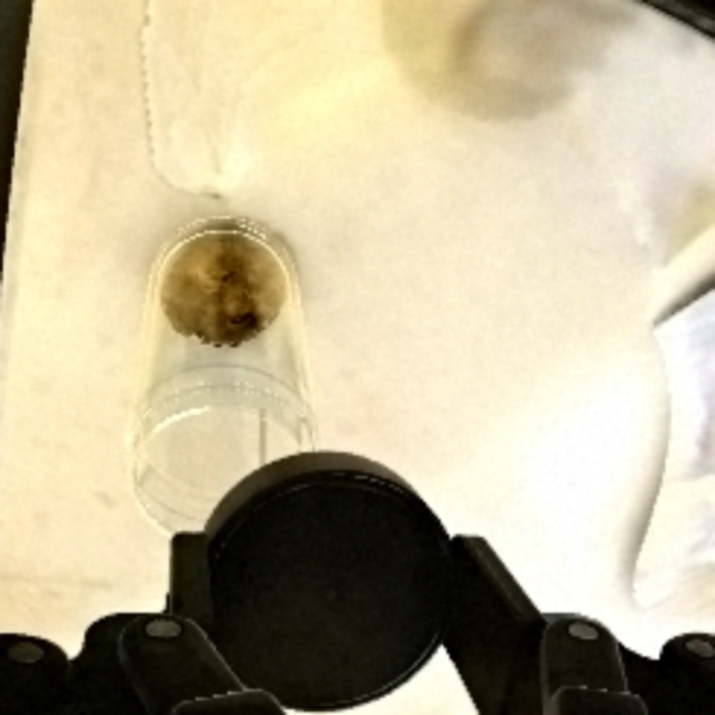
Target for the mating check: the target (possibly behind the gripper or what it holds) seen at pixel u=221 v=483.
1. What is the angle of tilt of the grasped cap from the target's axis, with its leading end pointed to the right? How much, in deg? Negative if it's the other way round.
-5
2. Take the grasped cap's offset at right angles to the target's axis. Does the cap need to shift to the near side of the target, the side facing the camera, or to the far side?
far
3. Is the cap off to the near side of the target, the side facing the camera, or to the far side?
near
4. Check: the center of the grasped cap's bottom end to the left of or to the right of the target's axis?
Right
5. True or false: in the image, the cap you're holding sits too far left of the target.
False
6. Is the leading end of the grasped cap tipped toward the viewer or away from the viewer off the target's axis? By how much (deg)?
Away, 22 degrees
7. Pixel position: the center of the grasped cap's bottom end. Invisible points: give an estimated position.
(319, 571)
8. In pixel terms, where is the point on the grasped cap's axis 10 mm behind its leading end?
(327, 591)
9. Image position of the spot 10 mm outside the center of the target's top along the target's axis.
(220, 511)
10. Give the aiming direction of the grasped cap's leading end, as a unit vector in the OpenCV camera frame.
[0.01, -0.27, 0.96]
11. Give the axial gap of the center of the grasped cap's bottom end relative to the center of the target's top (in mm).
32.4 mm
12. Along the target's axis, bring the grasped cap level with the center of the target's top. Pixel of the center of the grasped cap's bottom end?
(311, 469)
